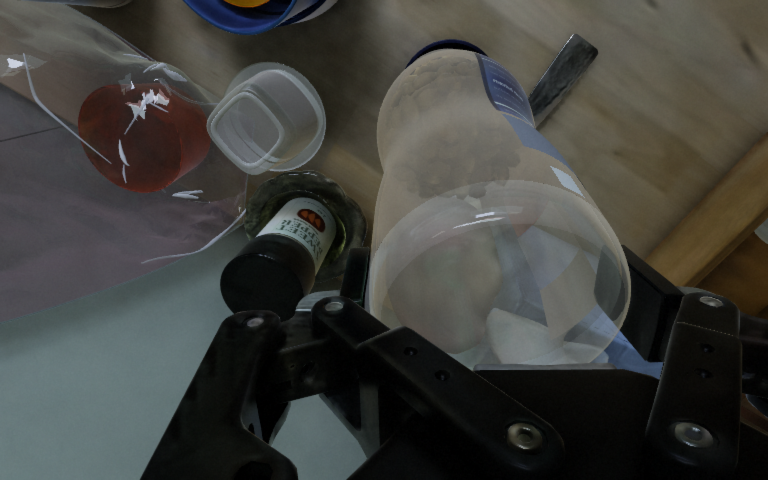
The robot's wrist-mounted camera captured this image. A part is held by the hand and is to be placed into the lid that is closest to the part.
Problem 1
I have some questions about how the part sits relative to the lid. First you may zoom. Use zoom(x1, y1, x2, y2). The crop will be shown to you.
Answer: zoom(240, 0, 650, 410)
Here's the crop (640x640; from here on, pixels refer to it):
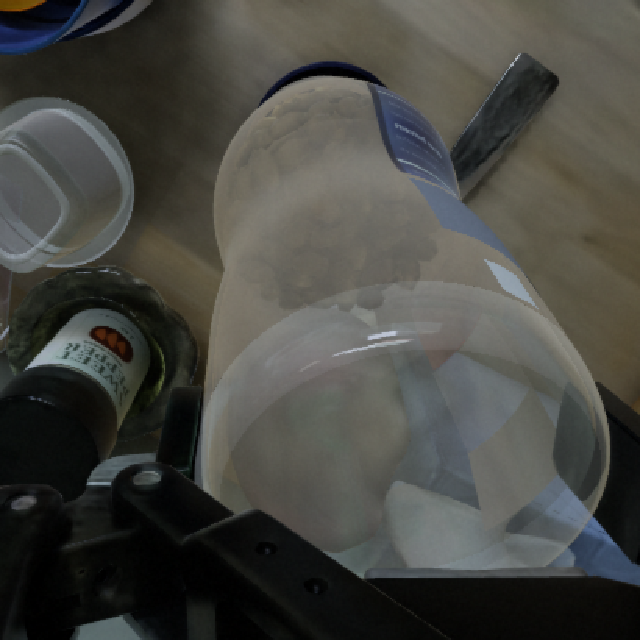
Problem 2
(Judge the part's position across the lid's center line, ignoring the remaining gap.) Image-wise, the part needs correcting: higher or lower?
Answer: Higher
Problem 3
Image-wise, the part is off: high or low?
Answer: Low
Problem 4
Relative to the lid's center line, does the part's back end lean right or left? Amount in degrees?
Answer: right, 5.4°
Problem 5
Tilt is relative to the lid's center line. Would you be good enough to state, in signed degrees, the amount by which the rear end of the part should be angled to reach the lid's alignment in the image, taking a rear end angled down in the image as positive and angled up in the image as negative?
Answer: -13.3°
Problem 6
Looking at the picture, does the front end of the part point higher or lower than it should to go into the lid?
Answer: higher
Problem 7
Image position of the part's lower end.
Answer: (318, 153)
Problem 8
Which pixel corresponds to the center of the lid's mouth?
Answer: (325, 146)
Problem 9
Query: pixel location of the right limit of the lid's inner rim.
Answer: (400, 147)
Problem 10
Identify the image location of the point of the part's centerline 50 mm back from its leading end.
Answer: (330, 203)
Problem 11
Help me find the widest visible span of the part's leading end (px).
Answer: 152 px
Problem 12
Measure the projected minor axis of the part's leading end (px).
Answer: 141 px
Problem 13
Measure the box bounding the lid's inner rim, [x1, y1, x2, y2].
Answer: [252, 66, 400, 219]
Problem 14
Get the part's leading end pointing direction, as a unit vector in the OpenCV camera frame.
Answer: [0.02, -0.61, 0.79]
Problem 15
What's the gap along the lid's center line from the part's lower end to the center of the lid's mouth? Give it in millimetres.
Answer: Can't tell exactly from nearly end-on: about 0 to 30 mm. A look from the side would settle it.
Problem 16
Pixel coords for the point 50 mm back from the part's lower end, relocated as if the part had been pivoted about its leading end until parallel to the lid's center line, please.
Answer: (318, 170)
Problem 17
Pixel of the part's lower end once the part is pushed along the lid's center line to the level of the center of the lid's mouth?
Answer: (318, 150)
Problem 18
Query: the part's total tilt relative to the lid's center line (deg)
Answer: 14.4°
